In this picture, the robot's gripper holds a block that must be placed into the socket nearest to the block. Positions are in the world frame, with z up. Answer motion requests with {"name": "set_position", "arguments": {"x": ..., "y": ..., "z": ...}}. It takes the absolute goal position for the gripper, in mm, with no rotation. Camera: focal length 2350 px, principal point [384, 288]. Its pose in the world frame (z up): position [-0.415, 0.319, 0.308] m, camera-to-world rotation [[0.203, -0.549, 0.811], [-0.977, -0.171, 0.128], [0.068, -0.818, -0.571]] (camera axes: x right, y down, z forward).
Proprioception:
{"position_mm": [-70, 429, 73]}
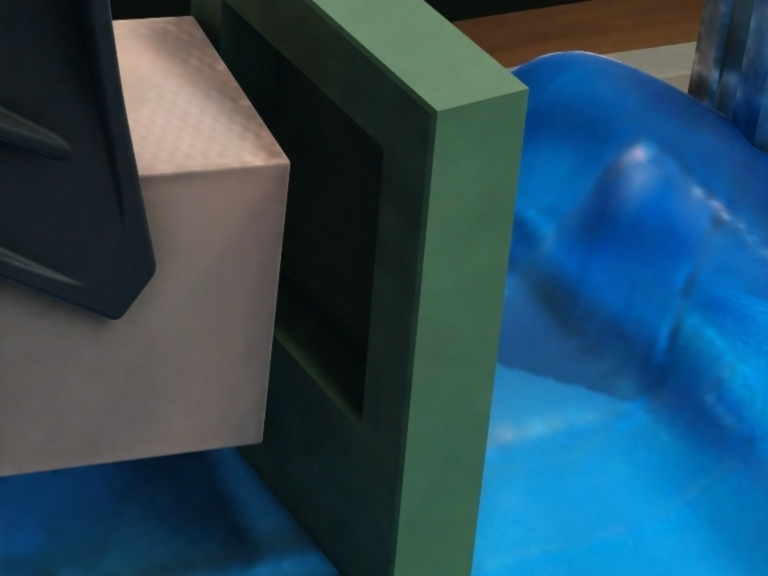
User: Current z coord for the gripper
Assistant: 73 mm
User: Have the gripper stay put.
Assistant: {"name": "set_position", "arguments": {"x": -70, "y": 429, "z": 73}}
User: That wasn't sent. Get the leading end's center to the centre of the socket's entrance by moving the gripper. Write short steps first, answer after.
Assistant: Now at [-70, 429, 73]
Move by [-2, -12, 7]
x: -70 - 2 = -72
y: 429 - 12 = 417
z: 73 + 7 = 80
Answer: {"name": "set_position", "arguments": {"x": -72, "y": 417, "z": 80}}
